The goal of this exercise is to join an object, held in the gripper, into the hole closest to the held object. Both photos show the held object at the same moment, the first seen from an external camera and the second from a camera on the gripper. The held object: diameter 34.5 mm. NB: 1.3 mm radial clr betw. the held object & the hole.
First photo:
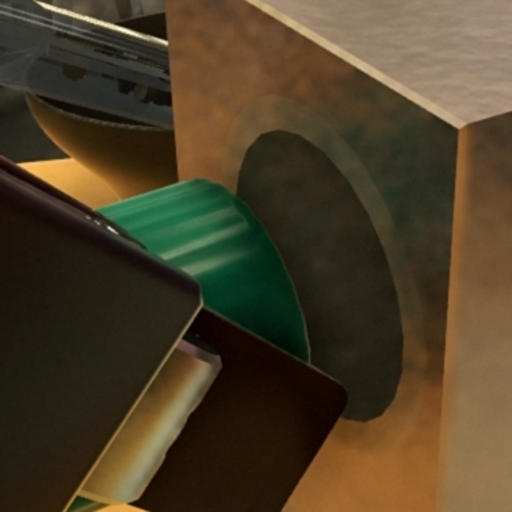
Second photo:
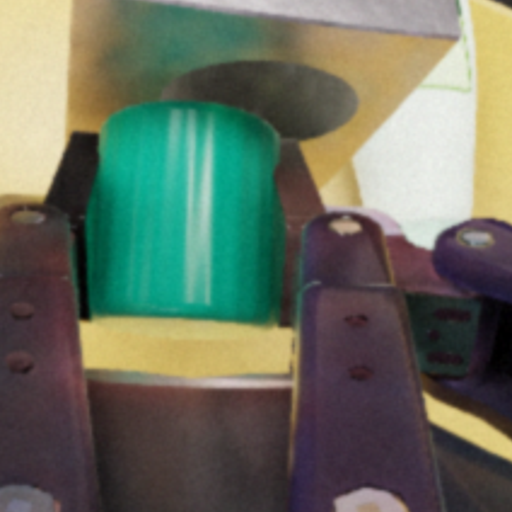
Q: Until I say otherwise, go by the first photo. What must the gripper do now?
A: Shift the object 14.5 mm closer to the camera. Then push it straight in.
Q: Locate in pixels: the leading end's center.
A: (243, 302)
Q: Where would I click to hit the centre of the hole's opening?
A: (312, 278)
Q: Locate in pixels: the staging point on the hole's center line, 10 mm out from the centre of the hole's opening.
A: (238, 305)
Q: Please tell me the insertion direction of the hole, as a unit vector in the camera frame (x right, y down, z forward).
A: [0.75, -0.28, 0.60]
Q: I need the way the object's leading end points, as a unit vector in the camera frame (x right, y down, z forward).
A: [0.74, -0.29, 0.61]
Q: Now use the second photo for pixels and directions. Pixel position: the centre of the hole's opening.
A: (259, 107)
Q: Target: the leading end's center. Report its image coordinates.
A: (190, 134)
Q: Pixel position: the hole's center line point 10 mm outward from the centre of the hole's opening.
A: (258, 156)
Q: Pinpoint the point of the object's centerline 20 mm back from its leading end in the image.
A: (184, 233)
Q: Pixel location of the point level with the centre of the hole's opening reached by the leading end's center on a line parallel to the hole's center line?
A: (191, 119)
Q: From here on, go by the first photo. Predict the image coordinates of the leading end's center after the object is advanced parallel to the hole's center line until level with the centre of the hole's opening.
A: (266, 294)
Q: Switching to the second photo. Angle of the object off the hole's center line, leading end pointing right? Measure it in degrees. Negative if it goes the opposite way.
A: -1
